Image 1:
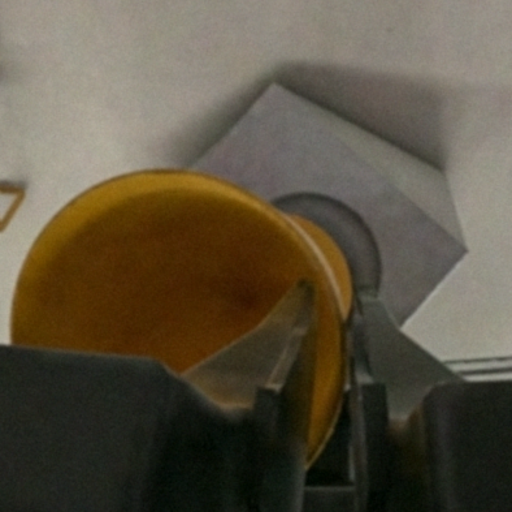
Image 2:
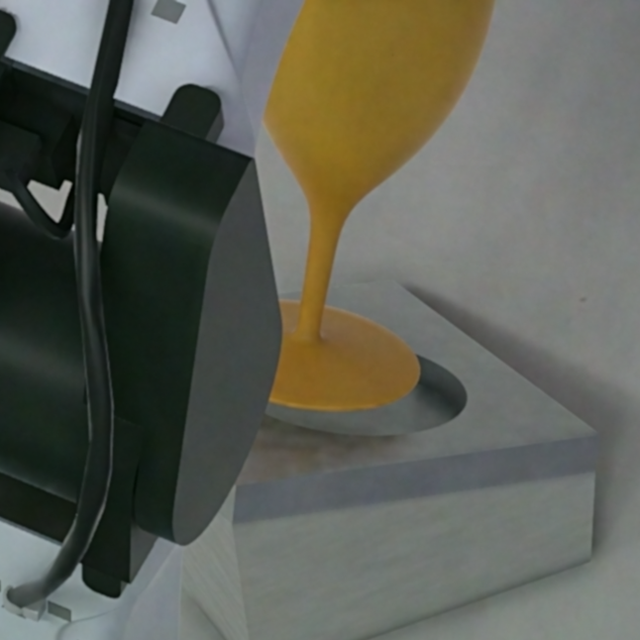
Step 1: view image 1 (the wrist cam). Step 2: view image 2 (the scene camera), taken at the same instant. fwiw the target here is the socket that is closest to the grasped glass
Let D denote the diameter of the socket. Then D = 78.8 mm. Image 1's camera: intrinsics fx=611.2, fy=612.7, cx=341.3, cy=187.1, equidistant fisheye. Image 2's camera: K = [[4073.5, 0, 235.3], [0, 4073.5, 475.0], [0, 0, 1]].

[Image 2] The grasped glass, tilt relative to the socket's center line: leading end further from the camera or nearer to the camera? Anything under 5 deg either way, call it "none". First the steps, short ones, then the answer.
If it were straight, the grasped glass would be seen about 67° from end-on
It's seen about 64° from end-on
Its tail end leans 67 - 64 = 3° nearer to the camera, so its leading end points further from the camera
Final answer: none

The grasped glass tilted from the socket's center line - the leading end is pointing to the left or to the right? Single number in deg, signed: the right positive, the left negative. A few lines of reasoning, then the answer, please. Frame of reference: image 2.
Leading end at [303, 356]
50 mm back along its center line: [327, 217]
If it were straight, that would be at [318, 213]
The difference has a component of 8.7 px to the right
At about 3.14 px/mm, that's 8.7 / 3.14 = 2.8 mm
Its tail end leans asin(2.8 / 50) = 3° that way, so its leading end points to the left
Final answer: -3

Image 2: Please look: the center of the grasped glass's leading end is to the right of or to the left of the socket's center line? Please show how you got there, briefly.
Leading end at [303, 356], socket at [347, 385]
Gap along the axis ≈ 10.9 mm
Pushed straight in, it lands at [300, 387]
Its miss has a component of 46.7 px to the left
Scale that way ≈ 3.07 px/mm
Offset = 46.7 / 3.07 = 15.2 mm
Final answer: left

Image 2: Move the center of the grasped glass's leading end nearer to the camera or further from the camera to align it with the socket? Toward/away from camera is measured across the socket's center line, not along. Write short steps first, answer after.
Leading end at [303, 356], socket at [347, 385]
Gap along the axis ≈ 10.9 mm
Pushed straight in, it lands at [300, 387]
Its miss has a component of 7.3 px nearer to the camera
Scale that way ≈ 1.21 px/mm
Offset = 7.3 / 1.21 = 6.0 mm
Final answer: further
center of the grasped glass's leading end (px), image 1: [273, 290]
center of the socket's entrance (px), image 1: [303, 269]
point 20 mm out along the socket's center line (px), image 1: [295, 270]
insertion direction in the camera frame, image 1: [0.11, 0.12, 0.99]
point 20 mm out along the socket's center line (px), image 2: [353, 329]
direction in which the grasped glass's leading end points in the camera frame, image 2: [-0.14, 0.87, 0.46]
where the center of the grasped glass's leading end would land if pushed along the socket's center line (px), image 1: [278, 289]

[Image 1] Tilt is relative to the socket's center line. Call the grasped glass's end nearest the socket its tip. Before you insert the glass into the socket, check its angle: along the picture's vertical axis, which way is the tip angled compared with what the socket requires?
Up
